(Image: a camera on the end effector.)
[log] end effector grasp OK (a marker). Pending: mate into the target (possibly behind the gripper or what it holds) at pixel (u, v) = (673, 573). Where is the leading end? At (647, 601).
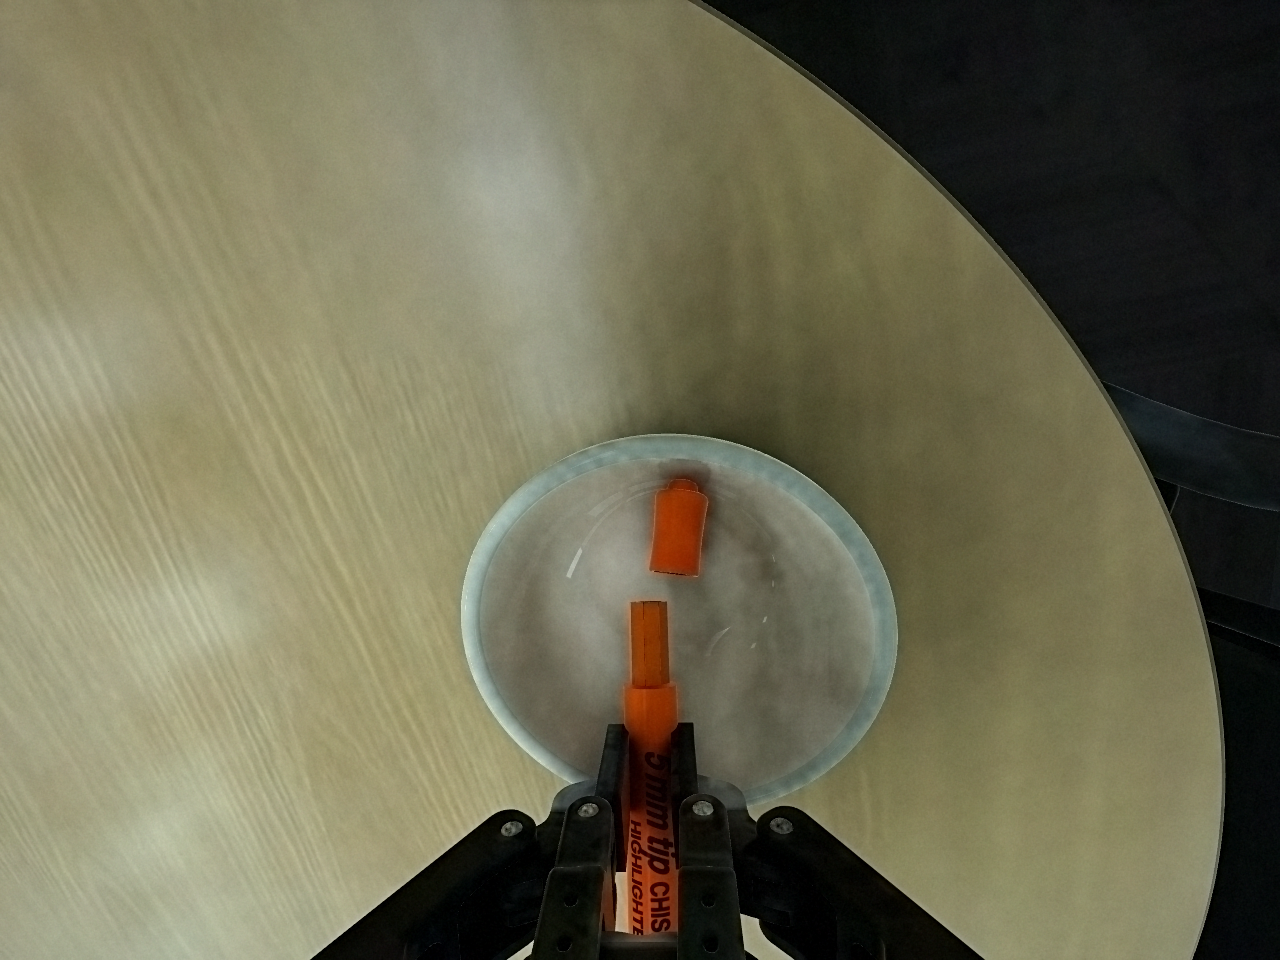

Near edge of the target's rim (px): (674, 572)
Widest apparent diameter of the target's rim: 43 px
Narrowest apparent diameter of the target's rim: 1 px
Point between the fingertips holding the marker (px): (652, 751)
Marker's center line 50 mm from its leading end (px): (651, 758)
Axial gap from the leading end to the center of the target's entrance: 10.5 mm
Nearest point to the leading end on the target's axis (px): (670, 604)
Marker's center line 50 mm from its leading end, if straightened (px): (629, 757)
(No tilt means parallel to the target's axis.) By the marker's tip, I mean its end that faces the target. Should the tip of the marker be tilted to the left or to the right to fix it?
The tip should be tilted to the right.
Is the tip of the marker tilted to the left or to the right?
The tip is tilted to the left.
